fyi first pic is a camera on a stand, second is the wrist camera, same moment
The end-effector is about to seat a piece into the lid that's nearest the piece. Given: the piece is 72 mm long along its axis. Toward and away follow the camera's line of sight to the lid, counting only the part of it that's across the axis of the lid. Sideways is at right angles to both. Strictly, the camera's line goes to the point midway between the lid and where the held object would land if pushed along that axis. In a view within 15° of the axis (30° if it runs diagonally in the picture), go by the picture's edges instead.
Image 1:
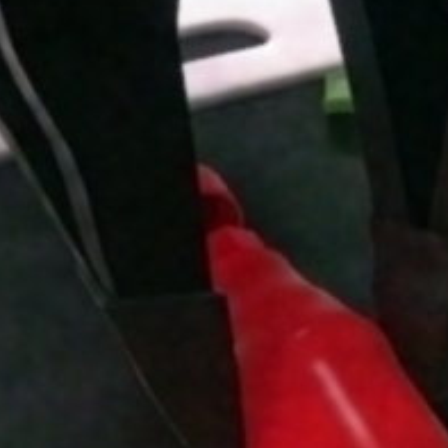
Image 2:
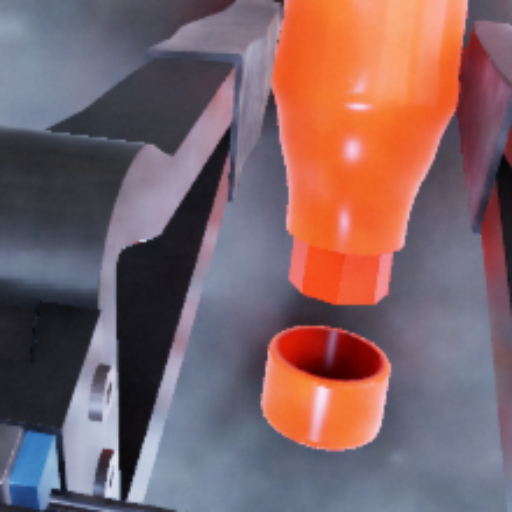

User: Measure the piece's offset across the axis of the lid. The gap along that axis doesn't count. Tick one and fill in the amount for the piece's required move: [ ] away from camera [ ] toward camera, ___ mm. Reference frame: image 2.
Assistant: Away from camera, 2.1 mm

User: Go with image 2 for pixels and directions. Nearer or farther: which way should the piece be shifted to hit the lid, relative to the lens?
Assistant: Farther

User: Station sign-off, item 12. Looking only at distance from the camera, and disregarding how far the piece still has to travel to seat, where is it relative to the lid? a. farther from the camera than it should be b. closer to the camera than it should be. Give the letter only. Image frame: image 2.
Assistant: b

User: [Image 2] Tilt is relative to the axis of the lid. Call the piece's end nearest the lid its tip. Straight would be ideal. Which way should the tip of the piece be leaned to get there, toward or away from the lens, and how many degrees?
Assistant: Away from the lens, 2°

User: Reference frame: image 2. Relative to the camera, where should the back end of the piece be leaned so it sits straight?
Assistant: Toward the camera
